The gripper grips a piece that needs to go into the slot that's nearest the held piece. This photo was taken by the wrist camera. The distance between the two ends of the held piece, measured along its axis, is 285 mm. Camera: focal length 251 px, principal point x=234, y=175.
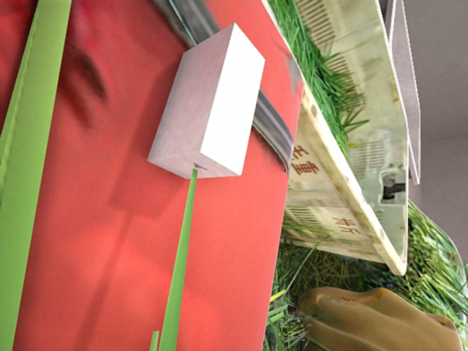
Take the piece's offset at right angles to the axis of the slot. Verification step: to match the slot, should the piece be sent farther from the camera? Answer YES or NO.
YES
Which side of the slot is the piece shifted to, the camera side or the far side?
The camera side, 4 mm.
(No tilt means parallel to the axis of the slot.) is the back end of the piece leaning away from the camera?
no
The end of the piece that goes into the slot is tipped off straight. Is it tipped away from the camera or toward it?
away
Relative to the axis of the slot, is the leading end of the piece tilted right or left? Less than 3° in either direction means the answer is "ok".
left
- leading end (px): x=194, y=169
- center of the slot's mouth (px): x=197, y=166
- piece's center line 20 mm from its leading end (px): x=184, y=236
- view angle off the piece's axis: 67°
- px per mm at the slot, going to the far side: 0.9
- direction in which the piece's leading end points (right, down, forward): [0.09, -0.92, 0.38]
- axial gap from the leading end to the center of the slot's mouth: 2 mm
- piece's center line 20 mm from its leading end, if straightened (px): x=177, y=235
